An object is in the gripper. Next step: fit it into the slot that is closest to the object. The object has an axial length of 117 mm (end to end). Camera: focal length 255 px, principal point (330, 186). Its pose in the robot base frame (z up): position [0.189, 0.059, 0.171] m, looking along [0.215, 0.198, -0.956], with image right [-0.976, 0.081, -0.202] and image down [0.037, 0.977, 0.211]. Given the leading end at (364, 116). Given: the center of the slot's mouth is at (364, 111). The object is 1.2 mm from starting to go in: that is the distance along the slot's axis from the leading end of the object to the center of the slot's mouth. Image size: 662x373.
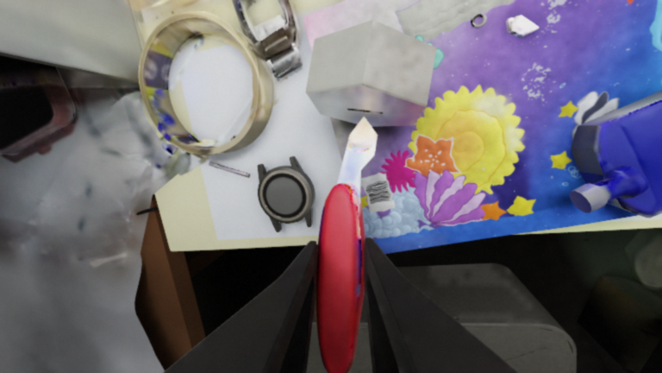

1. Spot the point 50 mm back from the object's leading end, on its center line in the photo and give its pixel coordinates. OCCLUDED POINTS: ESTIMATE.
(354, 226)
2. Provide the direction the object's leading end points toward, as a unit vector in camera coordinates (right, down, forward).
[0.09, -1.00, -0.01]
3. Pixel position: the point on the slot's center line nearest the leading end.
(364, 113)
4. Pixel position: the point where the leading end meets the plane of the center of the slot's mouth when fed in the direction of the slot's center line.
(364, 113)
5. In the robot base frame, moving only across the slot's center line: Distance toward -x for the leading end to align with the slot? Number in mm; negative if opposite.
0.4
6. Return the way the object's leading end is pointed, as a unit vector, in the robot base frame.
[-0.13, -0.97, -0.22]
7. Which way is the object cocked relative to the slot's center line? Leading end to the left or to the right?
Left
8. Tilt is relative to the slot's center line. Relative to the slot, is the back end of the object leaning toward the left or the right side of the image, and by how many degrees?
Toward the right side, 4 degrees
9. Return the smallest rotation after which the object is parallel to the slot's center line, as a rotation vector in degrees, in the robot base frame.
[1, 1, -4]
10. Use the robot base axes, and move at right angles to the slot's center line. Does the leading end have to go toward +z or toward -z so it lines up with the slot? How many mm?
+z, 4.1 mm
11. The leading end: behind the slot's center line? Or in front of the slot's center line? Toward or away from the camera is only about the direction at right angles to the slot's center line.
Behind
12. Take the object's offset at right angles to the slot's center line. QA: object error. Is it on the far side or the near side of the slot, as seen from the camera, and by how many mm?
Far side, 4.2 mm
